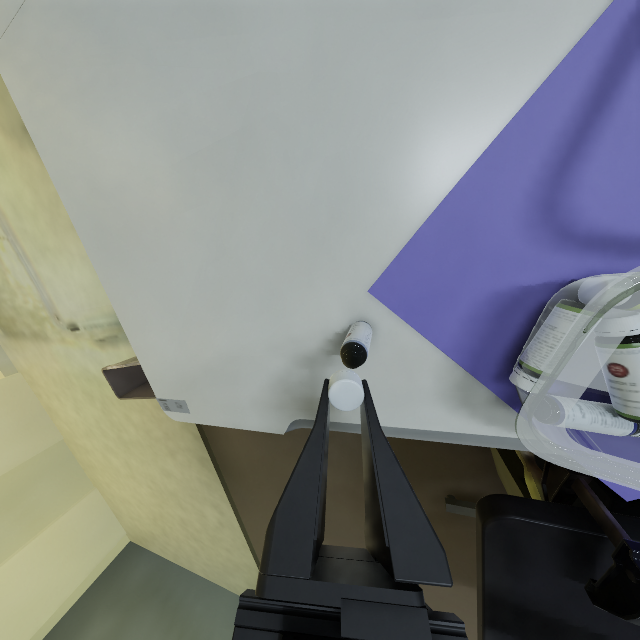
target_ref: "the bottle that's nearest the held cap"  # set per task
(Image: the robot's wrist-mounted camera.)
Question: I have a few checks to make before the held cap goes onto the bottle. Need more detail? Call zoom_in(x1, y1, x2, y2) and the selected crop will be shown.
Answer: zoom_in(290, 330, 390, 430)
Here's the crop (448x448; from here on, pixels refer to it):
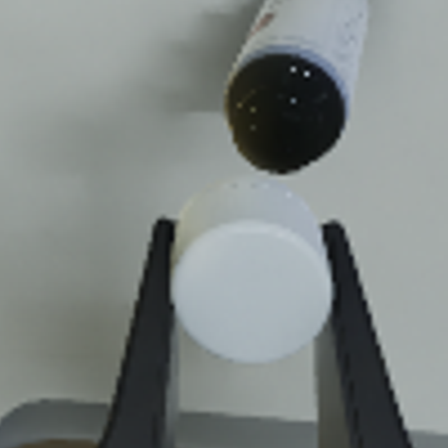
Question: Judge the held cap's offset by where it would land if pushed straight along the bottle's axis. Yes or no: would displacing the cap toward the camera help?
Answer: No
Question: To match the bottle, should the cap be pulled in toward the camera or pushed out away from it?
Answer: Pushed out
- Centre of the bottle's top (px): (275, 135)
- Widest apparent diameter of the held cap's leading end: 147 px
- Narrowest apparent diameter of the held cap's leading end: 130 px
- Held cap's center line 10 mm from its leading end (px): (249, 281)
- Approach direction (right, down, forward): [0.31, -0.31, 0.90]
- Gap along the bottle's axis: 35 mm
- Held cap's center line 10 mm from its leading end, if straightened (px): (232, 285)
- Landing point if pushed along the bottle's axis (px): (284, 124)
